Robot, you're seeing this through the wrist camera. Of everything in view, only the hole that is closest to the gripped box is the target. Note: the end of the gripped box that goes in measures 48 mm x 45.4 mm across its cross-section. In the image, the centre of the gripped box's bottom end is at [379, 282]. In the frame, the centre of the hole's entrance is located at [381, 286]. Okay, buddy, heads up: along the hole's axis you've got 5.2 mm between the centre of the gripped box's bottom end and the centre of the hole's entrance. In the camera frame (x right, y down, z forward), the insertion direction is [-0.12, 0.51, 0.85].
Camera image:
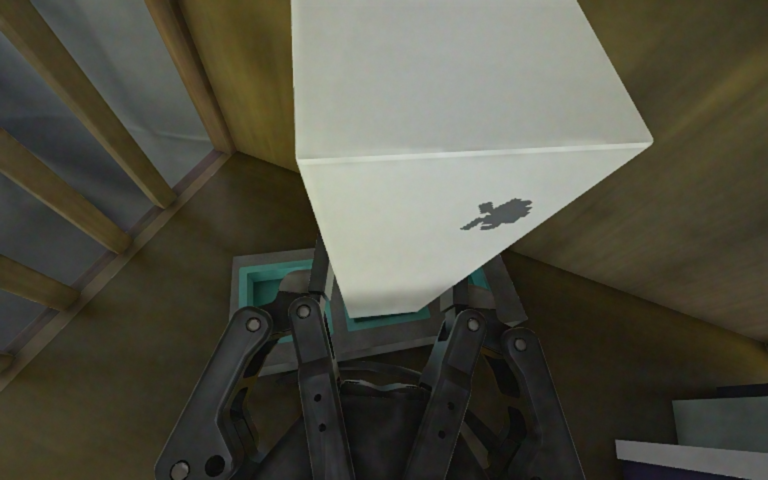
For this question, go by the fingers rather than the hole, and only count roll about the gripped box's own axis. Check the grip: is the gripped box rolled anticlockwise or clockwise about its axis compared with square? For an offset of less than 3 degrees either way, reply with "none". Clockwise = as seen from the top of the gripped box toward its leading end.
Anticlockwise
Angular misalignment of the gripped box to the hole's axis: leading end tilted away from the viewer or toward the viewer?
Away
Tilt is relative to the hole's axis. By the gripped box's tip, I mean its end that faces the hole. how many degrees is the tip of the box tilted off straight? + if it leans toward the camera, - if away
-10°
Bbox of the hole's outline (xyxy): [344, 253, 421, 323]
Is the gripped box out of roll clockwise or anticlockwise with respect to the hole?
Clockwise
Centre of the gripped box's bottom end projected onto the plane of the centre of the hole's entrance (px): [379, 284]
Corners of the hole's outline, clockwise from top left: [344, 261], [406, 253], [421, 312], [352, 323]
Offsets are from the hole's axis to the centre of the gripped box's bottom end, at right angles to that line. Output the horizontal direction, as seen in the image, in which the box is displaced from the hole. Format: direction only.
left
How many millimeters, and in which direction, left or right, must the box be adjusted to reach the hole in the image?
2.2 mm, right
